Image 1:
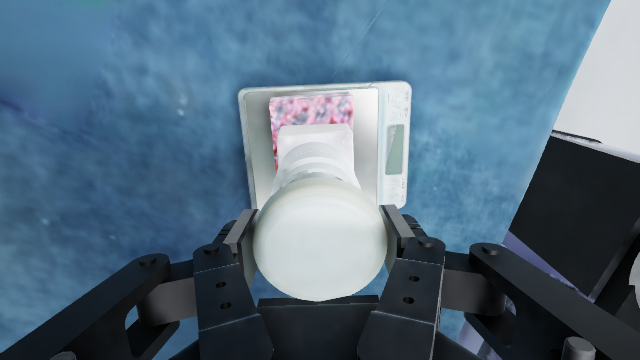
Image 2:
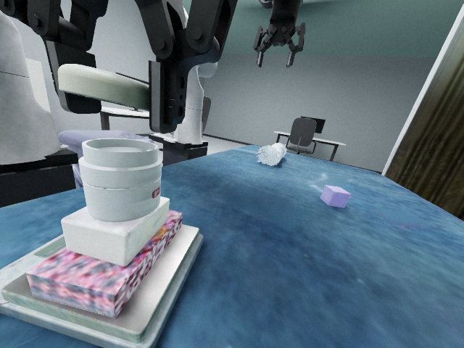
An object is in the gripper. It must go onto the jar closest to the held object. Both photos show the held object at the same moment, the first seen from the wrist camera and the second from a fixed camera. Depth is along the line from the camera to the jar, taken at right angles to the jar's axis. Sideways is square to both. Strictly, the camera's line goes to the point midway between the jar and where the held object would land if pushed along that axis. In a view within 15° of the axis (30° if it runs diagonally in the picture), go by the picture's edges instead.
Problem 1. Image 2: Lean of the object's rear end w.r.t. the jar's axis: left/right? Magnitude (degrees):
Right, 5 degrees
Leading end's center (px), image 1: (319, 234)
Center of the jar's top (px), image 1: (317, 209)
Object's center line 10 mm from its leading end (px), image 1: (320, 248)
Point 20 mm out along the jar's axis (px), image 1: (318, 228)
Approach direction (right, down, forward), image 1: [-0.04, -0.34, 0.94]
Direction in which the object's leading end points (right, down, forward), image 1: [-0.01, -0.42, 0.91]
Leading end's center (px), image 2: (120, 104)
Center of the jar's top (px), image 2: (124, 144)
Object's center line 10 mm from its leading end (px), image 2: (121, 88)
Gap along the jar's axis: 26.2 mm
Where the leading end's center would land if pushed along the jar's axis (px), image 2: (123, 144)
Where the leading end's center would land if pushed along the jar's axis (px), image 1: (317, 209)
